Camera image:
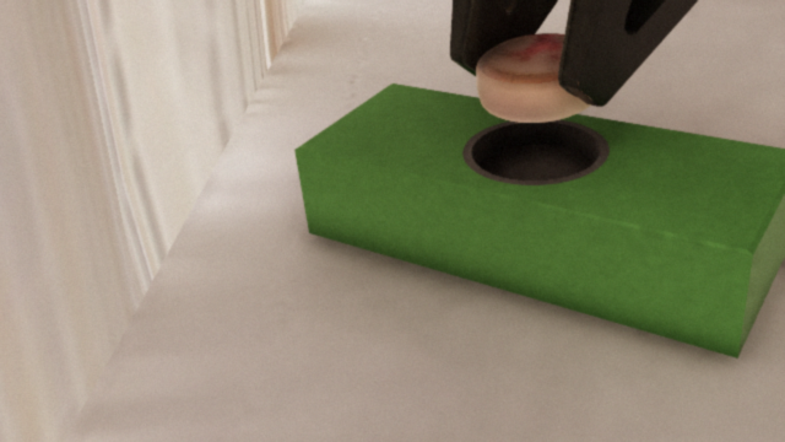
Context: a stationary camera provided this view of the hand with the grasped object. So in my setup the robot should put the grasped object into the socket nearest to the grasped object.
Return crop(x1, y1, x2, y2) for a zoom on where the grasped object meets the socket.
crop(380, 0, 660, 280)
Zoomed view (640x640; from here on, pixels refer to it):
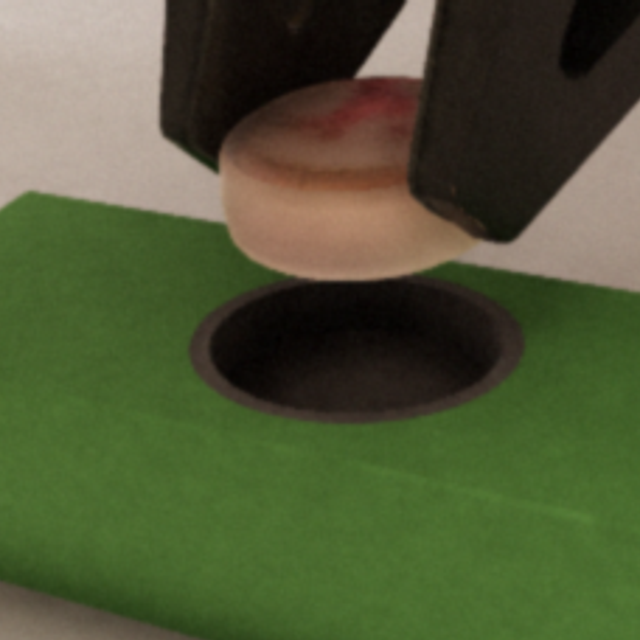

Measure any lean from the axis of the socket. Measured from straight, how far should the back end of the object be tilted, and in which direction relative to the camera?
2°, away from the camera

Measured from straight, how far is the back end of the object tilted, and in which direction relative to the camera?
2°, toward the camera

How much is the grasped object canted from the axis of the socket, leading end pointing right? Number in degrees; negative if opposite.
+3

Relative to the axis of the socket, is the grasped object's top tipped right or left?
Left

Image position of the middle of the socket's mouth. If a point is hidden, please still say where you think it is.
[354, 341]

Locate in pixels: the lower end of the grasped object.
[365, 223]

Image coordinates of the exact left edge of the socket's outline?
[208, 345]

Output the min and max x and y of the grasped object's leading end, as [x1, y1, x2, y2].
[229, 164, 505, 288]

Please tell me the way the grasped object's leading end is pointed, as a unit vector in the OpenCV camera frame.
[0.15, 0.82, 0.55]

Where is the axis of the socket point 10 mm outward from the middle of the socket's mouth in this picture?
[353, 248]

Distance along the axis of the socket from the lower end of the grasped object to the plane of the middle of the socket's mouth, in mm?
12 mm

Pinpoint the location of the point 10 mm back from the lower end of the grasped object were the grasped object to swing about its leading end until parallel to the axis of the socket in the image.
[364, 123]

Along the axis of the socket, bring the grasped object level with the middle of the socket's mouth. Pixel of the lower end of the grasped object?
[366, 334]

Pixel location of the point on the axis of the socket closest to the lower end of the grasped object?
[353, 229]
